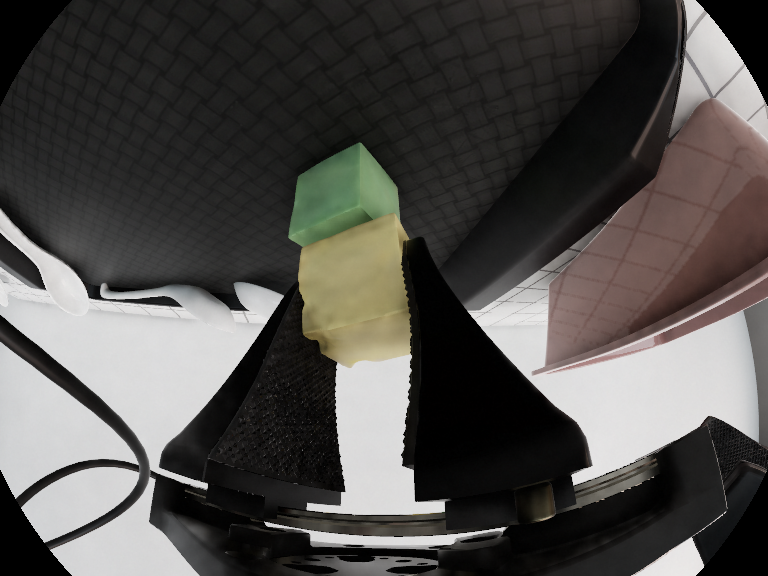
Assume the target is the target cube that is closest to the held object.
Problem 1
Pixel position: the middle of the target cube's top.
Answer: (347, 243)
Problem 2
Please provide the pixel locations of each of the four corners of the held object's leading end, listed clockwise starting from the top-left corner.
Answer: (301, 246), (395, 209), (424, 266), (346, 290)
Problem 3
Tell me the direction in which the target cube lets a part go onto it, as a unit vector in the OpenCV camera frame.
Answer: [-0.05, -0.92, 0.38]
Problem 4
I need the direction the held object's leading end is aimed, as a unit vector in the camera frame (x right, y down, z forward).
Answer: [-0.09, -0.84, 0.54]
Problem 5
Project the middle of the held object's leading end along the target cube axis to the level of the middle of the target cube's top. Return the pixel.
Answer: (365, 234)
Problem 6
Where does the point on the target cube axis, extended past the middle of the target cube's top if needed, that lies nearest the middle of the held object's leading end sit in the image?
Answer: (346, 265)
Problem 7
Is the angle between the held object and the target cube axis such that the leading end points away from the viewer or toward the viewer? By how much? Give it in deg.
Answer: away, 10°
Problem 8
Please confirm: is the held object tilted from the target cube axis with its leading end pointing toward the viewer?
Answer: no
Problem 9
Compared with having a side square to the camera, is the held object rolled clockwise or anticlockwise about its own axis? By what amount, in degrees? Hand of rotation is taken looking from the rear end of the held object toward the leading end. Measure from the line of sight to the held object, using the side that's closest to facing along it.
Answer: anticlockwise, 22°
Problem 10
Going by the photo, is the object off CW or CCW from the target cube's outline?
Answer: It's off 7° CW.
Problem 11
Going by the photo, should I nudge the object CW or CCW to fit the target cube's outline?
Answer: Nudge it 7° CCW.
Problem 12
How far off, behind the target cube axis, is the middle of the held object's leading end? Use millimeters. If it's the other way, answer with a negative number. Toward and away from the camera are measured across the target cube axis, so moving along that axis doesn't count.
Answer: -7
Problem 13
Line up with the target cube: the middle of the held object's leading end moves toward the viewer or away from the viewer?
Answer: away
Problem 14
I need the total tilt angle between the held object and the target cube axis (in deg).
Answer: 11°
